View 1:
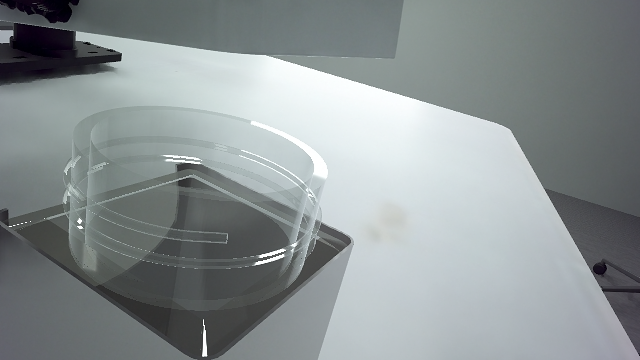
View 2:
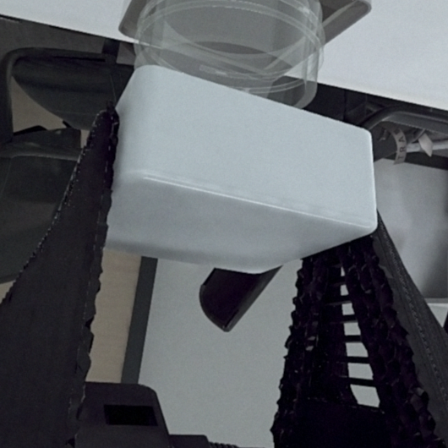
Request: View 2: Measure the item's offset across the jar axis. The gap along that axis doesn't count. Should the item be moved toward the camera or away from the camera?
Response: away from the camera
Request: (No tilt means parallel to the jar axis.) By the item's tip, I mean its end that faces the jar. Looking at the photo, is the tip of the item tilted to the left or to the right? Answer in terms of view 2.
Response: To the left.
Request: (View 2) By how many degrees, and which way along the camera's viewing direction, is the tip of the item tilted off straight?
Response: 8° away from the camera
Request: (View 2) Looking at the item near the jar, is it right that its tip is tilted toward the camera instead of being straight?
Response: No
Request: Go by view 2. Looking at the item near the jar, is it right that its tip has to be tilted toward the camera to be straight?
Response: Yes
